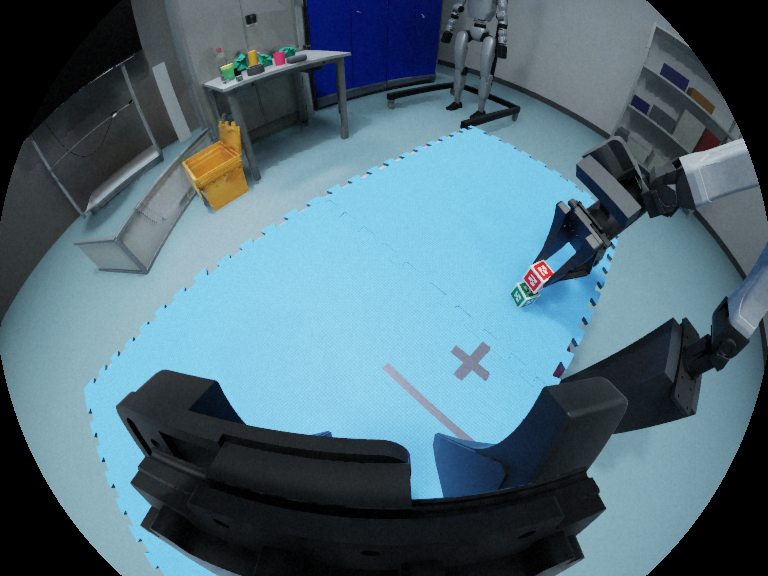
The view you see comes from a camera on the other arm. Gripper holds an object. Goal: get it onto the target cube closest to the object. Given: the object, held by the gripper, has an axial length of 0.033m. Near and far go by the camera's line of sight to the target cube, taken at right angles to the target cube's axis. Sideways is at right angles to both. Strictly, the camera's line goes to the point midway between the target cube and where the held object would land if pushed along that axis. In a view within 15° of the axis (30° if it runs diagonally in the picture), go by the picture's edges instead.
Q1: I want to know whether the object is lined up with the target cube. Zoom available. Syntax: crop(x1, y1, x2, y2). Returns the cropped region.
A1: crop(480, 240, 580, 340)
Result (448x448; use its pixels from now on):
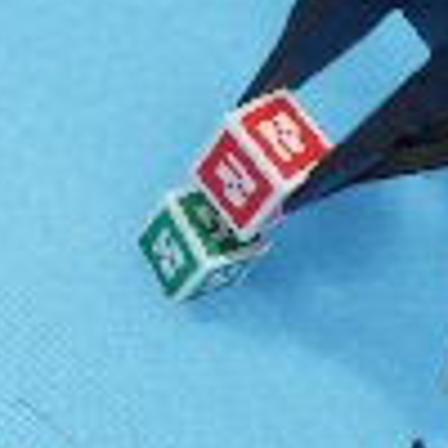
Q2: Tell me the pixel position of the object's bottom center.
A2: (243, 189)
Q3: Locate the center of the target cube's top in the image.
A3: (219, 219)
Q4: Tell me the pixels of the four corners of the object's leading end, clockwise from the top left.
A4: (186, 170), (243, 138), (298, 207), (242, 243)
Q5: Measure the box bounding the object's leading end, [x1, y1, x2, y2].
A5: [186, 138, 298, 243]
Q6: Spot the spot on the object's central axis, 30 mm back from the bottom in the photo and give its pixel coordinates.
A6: (280, 140)
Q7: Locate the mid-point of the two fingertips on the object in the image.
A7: (257, 169)
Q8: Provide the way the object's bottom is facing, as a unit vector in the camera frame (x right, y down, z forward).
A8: [0.00, 0.52, 0.85]
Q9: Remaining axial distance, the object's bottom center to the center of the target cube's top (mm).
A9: 17.8 mm
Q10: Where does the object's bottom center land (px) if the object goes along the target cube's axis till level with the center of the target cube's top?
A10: (221, 215)
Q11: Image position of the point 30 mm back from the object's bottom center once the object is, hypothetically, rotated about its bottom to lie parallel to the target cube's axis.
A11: (281, 141)
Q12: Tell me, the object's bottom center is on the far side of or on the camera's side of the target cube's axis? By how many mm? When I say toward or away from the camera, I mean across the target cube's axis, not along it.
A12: Unclear from this view: probably between 5.0 mm to the camera's side and 5.0 mm to the far side. A closer look or another angle would help.
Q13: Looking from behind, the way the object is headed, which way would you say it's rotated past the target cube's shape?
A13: Counterclockwise.
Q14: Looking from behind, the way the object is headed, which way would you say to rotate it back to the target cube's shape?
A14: Clockwise.
